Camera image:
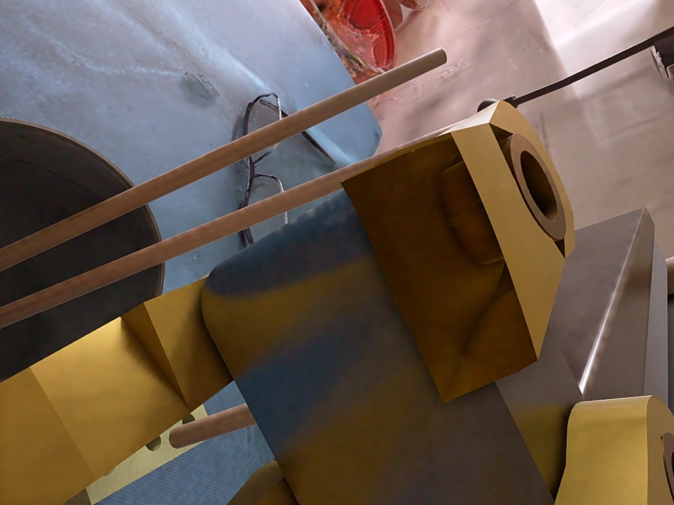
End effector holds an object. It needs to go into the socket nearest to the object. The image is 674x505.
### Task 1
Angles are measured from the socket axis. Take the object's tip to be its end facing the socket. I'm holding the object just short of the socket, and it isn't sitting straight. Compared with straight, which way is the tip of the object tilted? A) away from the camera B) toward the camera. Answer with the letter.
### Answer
A
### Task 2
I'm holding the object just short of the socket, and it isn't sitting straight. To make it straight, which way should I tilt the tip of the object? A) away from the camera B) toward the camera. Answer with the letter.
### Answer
B
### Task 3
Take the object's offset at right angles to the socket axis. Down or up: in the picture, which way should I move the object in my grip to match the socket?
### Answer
up
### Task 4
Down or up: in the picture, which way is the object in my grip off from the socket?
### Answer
down
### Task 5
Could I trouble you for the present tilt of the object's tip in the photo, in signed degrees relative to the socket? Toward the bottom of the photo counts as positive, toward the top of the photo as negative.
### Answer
-6°
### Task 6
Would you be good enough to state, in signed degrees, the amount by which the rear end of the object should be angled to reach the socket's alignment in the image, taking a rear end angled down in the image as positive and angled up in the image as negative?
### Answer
-6°
